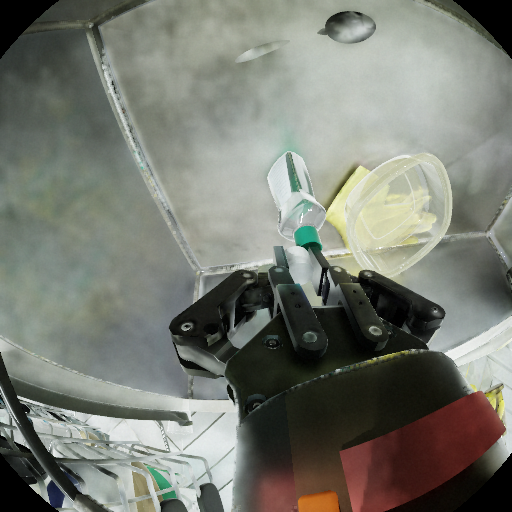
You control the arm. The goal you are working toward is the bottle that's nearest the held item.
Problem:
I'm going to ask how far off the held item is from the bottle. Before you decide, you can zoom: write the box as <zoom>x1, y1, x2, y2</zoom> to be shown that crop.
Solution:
<zoom>250, 200, 350, 300</zoom>
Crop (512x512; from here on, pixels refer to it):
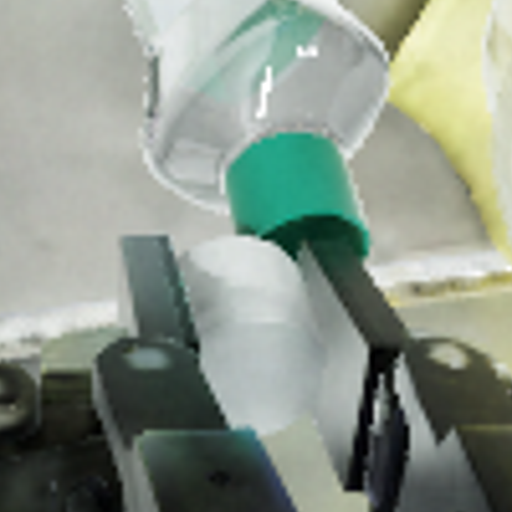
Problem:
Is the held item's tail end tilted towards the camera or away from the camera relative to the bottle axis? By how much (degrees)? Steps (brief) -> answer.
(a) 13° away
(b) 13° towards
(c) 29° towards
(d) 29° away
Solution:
Leading end at (227, 298)
10 mm back along its center line: (238, 342)
If it were straight, that would be at (239, 353)
The difference has a component of 8.7 px towards the camera
At about 3.88 px/mm, that's 8.7 / 3.88 = 2.2 mm
Its tail end leans asin(2.2 / 10) = 13° that way, so its leading end points away from the camera
Answer: b
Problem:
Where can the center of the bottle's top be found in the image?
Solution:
(307, 254)
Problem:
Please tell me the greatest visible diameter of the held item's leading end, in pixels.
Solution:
153 px
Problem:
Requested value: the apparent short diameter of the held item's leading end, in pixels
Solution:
116 px
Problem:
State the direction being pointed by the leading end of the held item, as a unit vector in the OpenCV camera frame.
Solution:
[-0.03, -0.63, 0.78]
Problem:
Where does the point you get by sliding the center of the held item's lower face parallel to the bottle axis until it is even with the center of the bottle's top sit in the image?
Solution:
(222, 272)
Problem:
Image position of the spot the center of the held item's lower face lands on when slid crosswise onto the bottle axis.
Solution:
(314, 279)
